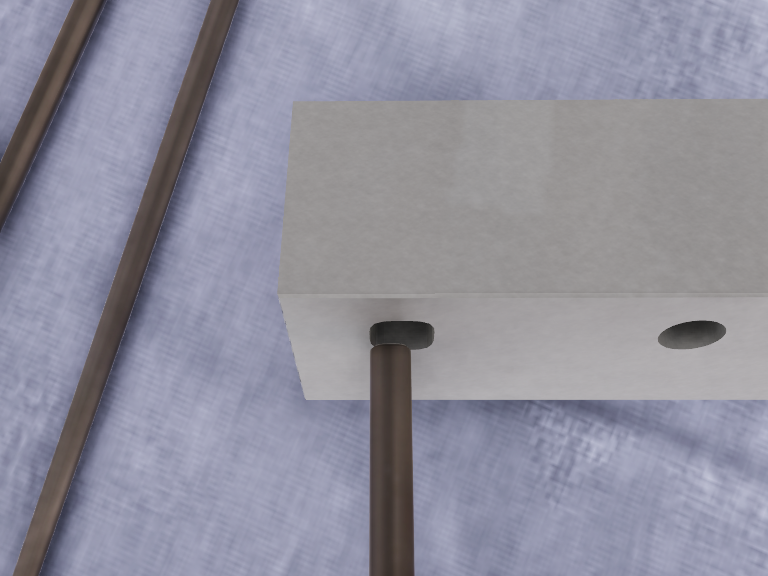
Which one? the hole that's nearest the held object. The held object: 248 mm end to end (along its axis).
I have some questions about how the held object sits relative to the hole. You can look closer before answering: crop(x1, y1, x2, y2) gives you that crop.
crop(260, 230, 540, 510)
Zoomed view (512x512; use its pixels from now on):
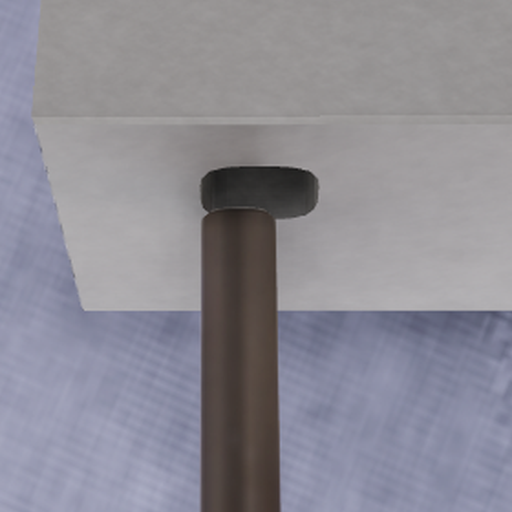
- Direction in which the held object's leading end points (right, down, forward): [0.00, -0.90, 0.43]
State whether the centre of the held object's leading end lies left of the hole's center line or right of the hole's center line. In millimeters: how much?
Left, 1.8 mm
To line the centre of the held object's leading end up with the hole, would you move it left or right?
Right
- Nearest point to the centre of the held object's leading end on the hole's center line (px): (259, 208)
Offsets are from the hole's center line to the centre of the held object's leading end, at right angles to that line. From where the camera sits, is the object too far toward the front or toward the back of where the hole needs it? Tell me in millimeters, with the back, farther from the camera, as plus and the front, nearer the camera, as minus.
+1.9 mm
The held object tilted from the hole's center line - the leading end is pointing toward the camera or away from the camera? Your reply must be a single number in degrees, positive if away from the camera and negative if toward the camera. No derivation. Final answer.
-4
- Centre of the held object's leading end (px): (238, 218)
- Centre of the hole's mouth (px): (259, 193)
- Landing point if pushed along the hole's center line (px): (238, 203)
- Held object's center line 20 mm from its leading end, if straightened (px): (238, 452)
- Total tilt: 4 degrees
